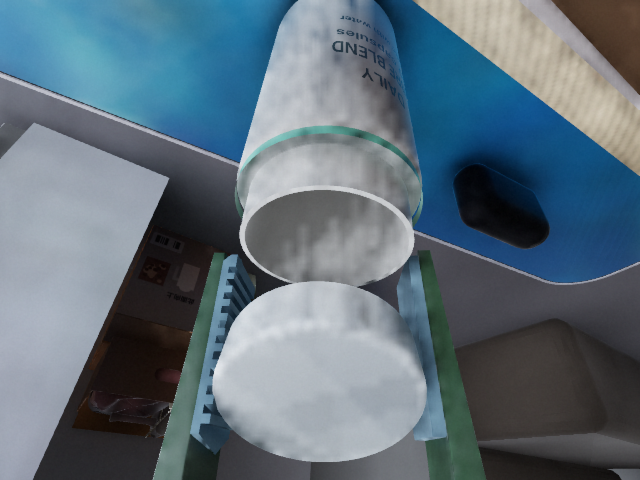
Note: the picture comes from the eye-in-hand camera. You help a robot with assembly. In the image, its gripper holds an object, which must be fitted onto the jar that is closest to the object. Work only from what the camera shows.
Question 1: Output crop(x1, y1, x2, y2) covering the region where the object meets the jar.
crop(130, 90, 510, 470)
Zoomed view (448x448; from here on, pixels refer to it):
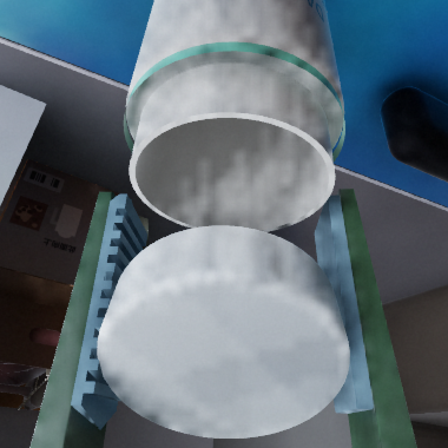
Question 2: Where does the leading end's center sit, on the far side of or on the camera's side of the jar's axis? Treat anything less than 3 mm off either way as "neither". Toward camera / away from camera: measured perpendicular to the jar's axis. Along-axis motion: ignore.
far side
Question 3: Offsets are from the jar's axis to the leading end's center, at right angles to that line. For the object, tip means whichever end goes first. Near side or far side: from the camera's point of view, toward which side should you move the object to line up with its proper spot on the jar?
Near side
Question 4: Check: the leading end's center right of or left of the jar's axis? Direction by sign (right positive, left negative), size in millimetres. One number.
-0.1
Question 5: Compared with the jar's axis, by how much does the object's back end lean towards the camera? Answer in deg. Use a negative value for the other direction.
24.2
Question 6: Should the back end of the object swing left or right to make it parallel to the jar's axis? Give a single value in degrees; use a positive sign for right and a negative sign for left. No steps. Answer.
-0.2
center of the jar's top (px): (231, 185)
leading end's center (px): (224, 310)
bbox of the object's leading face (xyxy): [116, 222, 334, 378]
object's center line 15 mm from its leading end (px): (222, 369)
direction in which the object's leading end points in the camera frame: [0.04, -0.49, 0.87]
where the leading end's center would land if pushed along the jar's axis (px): (228, 238)
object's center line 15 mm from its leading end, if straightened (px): (221, 382)
